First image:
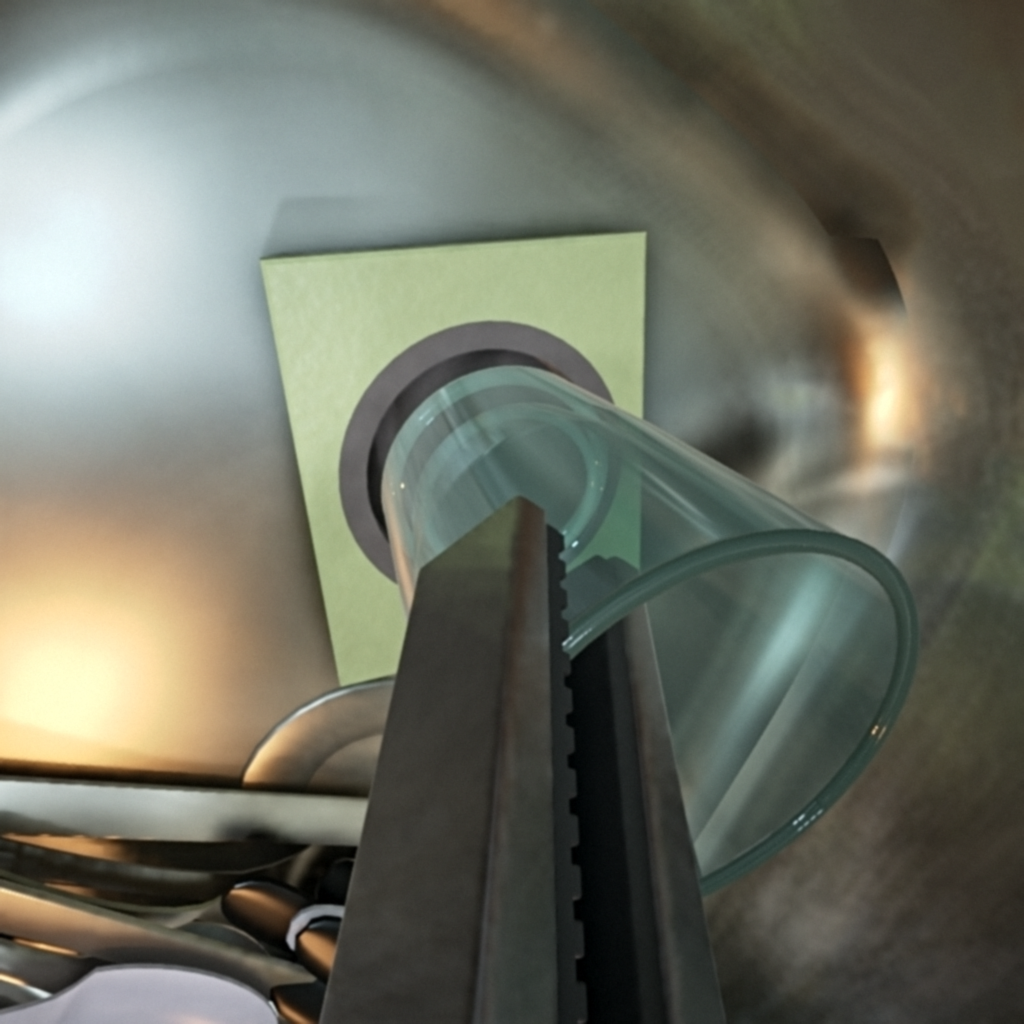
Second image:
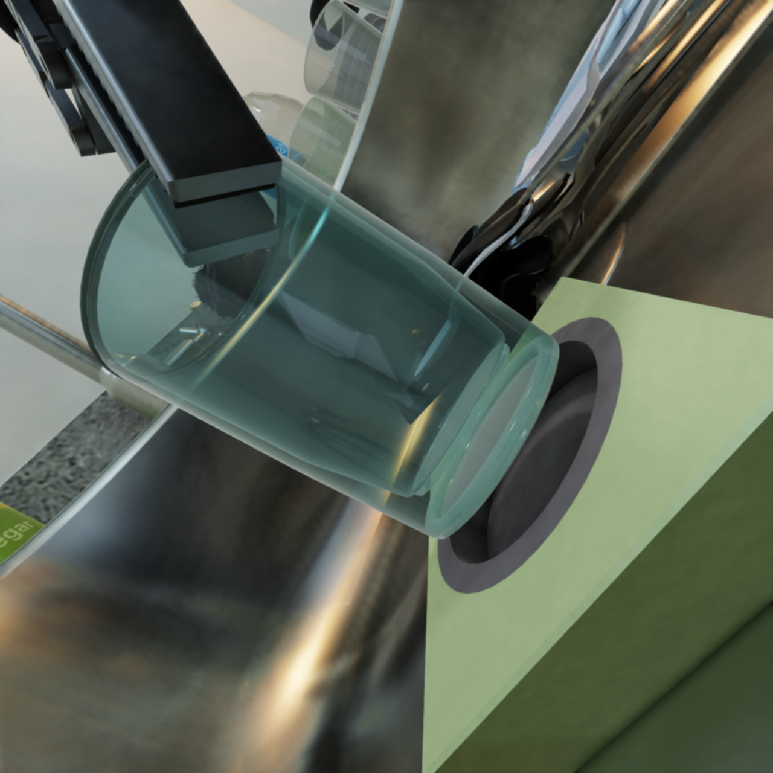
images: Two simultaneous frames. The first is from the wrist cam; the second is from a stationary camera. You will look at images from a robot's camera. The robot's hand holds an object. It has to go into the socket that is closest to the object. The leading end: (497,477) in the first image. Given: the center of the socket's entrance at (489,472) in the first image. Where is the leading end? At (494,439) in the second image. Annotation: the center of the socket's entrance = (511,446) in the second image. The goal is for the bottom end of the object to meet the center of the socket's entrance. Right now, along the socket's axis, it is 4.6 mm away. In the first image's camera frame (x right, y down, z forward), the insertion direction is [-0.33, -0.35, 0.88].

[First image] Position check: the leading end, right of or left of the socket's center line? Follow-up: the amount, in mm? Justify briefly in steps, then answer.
Leading end at (497,477), socket at (489,472)
Gap along the axis ≈ 4.6 mm
Pushed straight in, it lands at (491,472)
Its miss has a component of 2.0 px right
Scale that way ≈ 3.78 px/mm
Offset = 2.0 / 3.78 = 0.5 mm
=> right, 0.5 mm

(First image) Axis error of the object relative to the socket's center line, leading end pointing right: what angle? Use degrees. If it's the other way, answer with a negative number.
-1

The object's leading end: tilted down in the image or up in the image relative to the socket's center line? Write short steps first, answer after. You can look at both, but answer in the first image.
Leading end at (497,477)
50 mm back along its center line: (582,591)
If it were straight, that would be at (581,562)
The difference has a component of 31.4 px down in the image
At about 4.78 px/mm, that's 31.4 / 4.78 = 6.6 mm
Its tail end leans asin(6.6 / 50) = 8° that way, so its leading end points up in the image
=> up

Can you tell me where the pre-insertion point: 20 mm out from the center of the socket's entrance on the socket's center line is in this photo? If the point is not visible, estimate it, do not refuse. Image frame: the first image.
(516,499)

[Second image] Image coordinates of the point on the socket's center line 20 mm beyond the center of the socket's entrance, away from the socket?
(443,409)

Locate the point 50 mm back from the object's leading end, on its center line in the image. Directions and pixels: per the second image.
(330,342)

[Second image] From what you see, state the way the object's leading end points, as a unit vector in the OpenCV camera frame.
[0.86, 0.51, -0.08]

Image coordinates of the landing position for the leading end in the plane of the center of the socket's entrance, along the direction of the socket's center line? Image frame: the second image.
(510,448)
